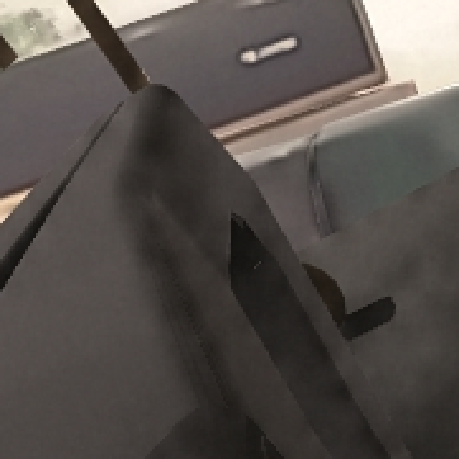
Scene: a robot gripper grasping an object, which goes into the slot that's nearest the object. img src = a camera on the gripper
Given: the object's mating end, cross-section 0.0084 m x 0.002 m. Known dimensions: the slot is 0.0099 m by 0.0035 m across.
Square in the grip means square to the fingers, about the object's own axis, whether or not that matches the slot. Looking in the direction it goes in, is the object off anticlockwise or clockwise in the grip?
clockwise
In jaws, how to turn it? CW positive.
-11°
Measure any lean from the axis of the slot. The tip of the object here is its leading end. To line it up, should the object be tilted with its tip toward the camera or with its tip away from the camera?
Tilt it 11° with its tip away from the camera.
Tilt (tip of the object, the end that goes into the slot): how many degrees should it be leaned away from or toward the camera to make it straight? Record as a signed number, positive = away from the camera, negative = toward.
11°
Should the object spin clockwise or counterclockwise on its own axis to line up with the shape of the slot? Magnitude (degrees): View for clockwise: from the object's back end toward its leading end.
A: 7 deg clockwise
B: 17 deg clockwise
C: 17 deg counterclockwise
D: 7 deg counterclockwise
D
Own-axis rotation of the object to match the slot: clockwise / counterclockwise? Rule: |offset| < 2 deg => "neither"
counterclockwise
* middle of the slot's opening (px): [348, 327]
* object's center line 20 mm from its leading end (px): [190, 162]
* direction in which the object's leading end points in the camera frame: [0.61, 0.79, 0.08]
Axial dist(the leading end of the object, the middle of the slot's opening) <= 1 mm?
yes
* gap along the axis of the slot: 0.04 cm
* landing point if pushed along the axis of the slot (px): [330, 343]
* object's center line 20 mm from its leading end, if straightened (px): [190, 182]
